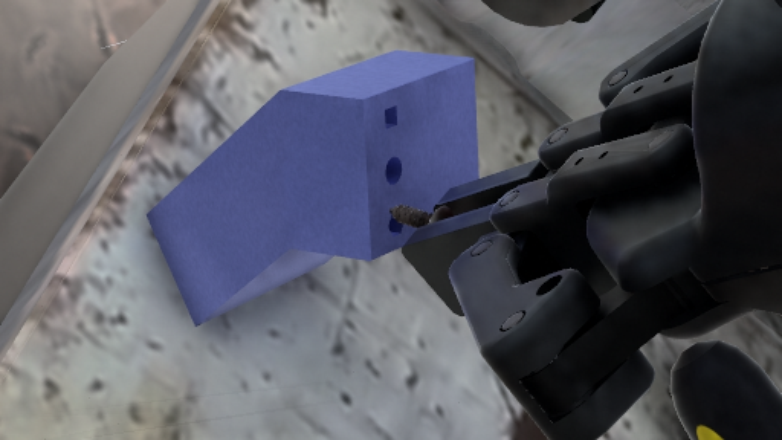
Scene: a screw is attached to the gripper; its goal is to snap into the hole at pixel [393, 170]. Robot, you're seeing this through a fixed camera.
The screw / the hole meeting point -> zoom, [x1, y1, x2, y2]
[310, 120, 500, 310]
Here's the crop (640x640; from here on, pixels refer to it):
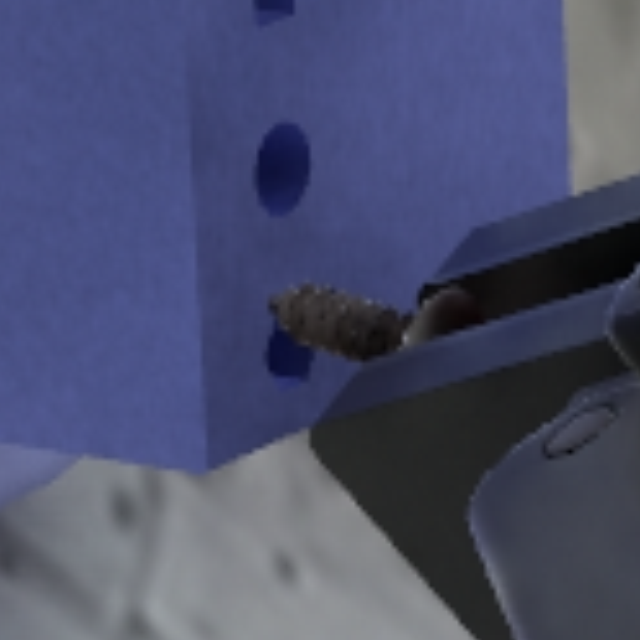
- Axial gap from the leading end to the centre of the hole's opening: 3.1 mm
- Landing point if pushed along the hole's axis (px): (235, 297)
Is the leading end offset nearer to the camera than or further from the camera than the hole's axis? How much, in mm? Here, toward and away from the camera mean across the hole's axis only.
3.5 mm nearer
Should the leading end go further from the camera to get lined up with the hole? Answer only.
Yes
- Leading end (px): (272, 302)
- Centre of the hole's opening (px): (282, 168)
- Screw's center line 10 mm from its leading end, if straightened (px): (395, 320)
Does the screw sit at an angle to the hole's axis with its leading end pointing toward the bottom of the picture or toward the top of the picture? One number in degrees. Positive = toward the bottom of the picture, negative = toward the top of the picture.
-7.6
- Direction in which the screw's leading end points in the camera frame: [-0.78, -0.25, 0.58]
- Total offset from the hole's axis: 9.7 mm
